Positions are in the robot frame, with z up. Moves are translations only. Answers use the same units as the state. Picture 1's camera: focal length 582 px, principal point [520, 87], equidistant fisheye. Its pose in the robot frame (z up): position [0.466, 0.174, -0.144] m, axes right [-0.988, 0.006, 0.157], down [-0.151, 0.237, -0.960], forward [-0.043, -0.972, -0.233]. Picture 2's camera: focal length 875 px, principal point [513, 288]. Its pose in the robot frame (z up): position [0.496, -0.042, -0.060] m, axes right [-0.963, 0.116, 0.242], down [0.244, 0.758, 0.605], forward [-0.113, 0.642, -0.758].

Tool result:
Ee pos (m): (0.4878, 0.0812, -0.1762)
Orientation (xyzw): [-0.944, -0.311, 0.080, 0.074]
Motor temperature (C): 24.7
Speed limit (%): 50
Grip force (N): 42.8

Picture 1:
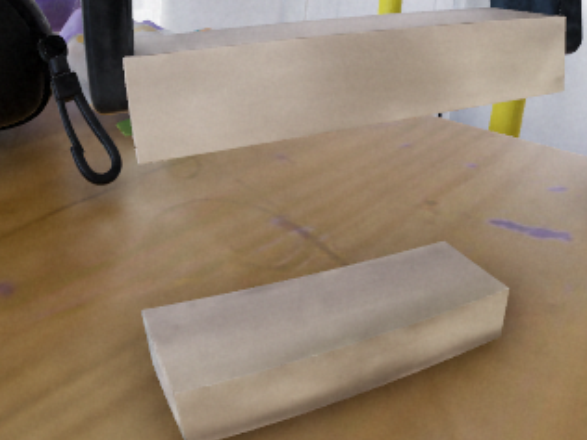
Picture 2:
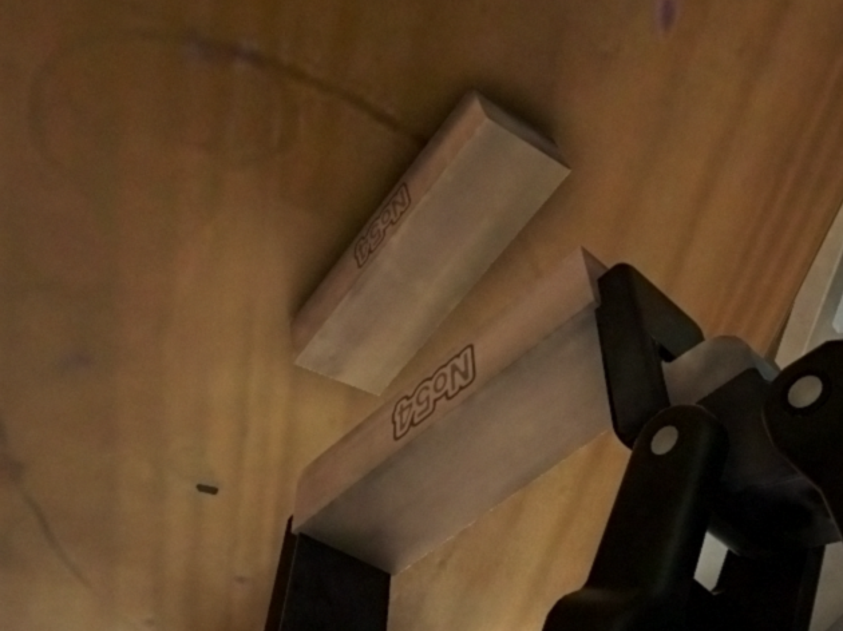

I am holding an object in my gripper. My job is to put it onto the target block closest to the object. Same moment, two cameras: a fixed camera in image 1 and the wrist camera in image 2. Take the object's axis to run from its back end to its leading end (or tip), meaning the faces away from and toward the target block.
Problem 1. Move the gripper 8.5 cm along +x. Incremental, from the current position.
(0.0850, 0.0000, 0.0000)

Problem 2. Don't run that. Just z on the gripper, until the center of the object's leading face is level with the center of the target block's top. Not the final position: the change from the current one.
(0.0000, 0.0000, -0.0423)

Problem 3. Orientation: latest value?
[-0.944, -0.311, 0.080, 0.074]
